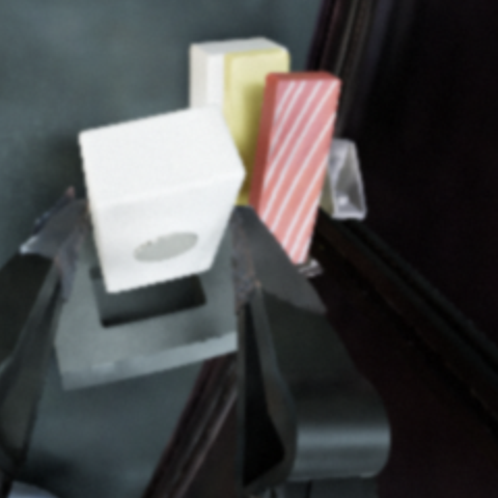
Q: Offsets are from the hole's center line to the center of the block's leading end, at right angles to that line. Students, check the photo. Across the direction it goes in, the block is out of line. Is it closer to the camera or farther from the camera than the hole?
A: Farther
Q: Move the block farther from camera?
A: No
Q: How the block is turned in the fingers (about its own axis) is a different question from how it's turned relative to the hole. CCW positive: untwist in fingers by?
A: -18°
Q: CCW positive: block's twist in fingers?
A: +18°
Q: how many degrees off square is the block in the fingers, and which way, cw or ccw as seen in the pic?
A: 18° ccw
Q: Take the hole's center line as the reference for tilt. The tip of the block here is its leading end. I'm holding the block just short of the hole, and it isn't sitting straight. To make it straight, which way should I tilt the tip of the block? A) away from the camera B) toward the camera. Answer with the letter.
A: B
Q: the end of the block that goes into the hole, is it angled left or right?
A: right
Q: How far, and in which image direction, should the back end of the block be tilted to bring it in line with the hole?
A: 3° to the right
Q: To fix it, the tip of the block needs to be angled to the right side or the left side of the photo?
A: It needs to be angled to the left side.
